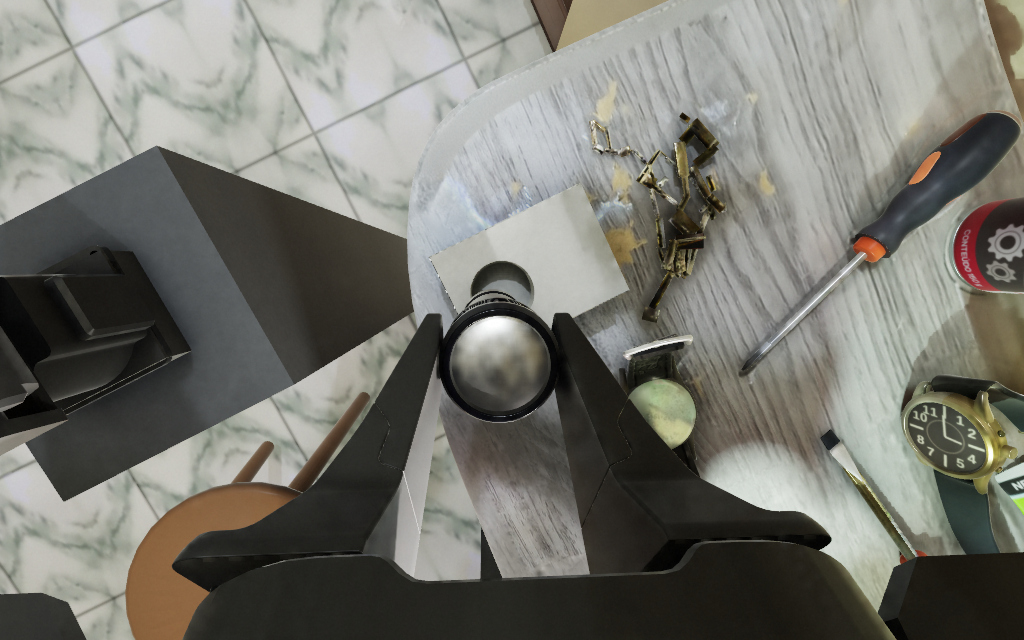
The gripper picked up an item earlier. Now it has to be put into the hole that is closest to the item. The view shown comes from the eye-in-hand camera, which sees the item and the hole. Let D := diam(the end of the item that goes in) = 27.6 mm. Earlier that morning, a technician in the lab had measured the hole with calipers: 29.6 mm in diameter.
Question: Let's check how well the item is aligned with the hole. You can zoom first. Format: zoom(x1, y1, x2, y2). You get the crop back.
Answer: zoom(410, 200, 580, 370)
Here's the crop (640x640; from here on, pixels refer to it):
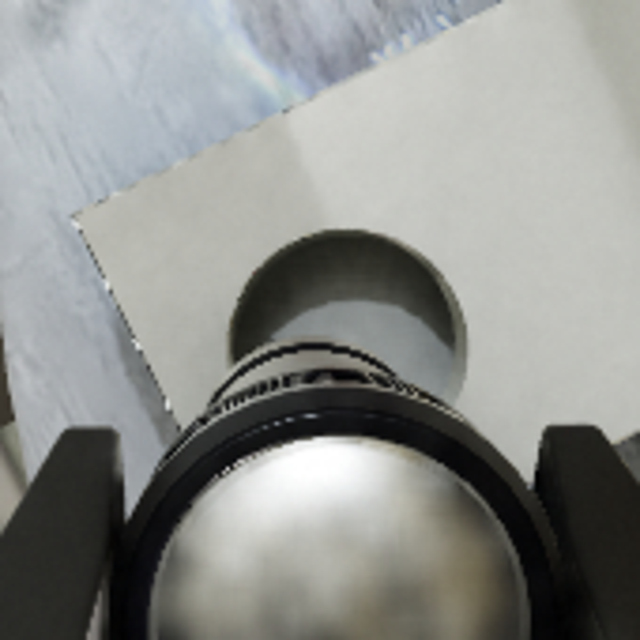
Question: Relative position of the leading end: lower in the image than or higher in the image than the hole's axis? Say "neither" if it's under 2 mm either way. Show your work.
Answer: Leading end at (312,449), hole at (347,350)
Gap along the axis ≈ 2.9 mm
Pushed straight in, it lands at (311,446)
Its miss has a component of 96.5 px toward the bottom of the picture
Scale that way ≈ 8.14 px/mm
Offset = 96.5 / 8.14 = 11.9 mm
=> Lower
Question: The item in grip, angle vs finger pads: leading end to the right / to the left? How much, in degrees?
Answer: Right, 1°
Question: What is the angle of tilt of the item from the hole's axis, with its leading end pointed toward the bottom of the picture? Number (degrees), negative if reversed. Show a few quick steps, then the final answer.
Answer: Leading end at (312,449)
50 mm back along its center line: (321,508)
If it were straight, that would be at (320,502)
The difference has a component of 5.8 px toward the bottom of the picture
At about 10.44 px/mm, that's 5.8 / 10.44 = 0.6 mm
Its tail end leans asin(0.6 / 50) = 1° that way, so its leading end points toward the top of the picture
=> -1
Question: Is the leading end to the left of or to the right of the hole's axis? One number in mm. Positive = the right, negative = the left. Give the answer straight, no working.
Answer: -4.5
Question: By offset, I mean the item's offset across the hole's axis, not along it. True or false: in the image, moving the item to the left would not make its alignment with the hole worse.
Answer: False
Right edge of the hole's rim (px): (468,349)
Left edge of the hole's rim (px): (226,350)
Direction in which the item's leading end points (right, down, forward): [-0.06, -0.11, 0.99]
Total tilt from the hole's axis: 1°
